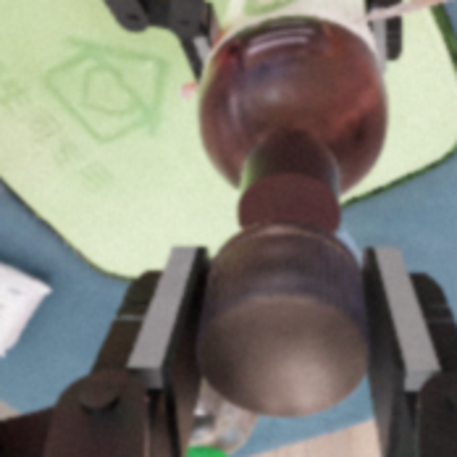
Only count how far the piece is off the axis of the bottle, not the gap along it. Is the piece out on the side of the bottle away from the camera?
No

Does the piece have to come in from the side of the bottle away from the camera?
No

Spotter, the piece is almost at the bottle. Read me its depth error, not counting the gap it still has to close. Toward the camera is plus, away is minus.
+7.0 mm

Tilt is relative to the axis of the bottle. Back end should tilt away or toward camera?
away
